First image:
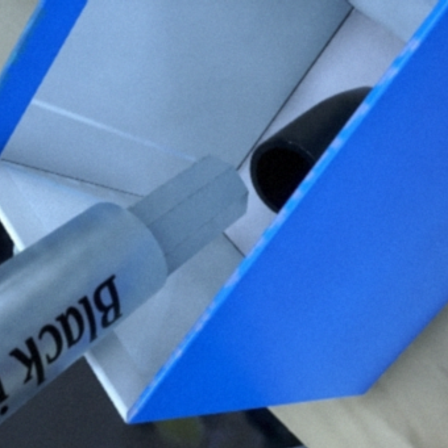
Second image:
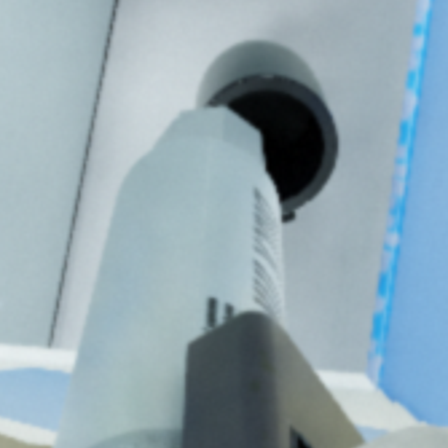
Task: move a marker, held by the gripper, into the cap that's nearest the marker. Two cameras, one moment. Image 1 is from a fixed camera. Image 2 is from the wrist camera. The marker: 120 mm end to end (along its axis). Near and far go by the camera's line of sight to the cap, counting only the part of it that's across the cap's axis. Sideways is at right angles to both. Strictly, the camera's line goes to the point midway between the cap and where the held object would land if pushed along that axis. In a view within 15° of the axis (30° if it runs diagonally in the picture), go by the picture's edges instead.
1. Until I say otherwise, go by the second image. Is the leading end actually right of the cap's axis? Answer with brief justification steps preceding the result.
Leading end at x=209, y=160, cap at x=265, y=147
Gap along the axis ≈ 17.0 mm
Pushed straight in, it lands at x=209, y=132
Its miss has a component of 56.3 px left
Scale that way ≈ 6.63 px/mm
Offset = 56.3 / 6.63 = 8.5 mm
Answer: no
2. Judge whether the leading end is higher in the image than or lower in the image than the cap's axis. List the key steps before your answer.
Leading end at x=209, y=160, cap at x=265, y=147
Gap along the axis ≈ 17.0 mm
Pushed straight in, it lands at x=209, y=132
Its miss has a component of 15.7 px up in the image
Scale that way ≈ 6.44 px/mm
Offset = 15.7 / 6.44 = 2.4 mm
Answer: higher
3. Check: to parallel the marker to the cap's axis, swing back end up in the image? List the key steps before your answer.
Leading end at x=209, y=160
50 mm back along its center line: x=196, y=287
If it were straight, that would be at x=210, y=270
The difference has a component of 16.4 px down in the image
At about 8.44 px/mm, that's 16.4 / 8.44 = 1.9 mm
Its back end leans asin(1.9 / 50) = 2° that way, so its leading end points up in the image
Answer: yes
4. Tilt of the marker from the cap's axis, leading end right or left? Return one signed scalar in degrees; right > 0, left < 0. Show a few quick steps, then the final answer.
Leading end at x=209, y=160
50 mm back along its center line: x=196, y=287
If it were straight, that would be at x=210, y=270
The difference has a component of 14.4 px left
At about 8.85 px/mm, that's 14.4 / 8.85 = 1.6 mm
Its back end leans asin(1.6 / 50) = 2° that way, so its leading end points right
Answer: 2
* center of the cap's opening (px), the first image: x=287, y=181
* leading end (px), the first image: x=220, y=187
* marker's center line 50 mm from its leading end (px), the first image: x=46, y=316
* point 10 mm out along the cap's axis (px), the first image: x=265, y=200
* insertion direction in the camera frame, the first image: [0.51, -0.52, 0.69]
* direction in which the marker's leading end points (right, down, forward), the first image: [0.54, -0.53, 0.65]
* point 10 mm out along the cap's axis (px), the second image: x=268, y=164
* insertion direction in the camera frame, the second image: [-0.04, -0.22, 0.98]
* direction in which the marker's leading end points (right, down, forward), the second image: [0.00, -0.26, 0.97]
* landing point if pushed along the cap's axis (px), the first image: x=260, y=157
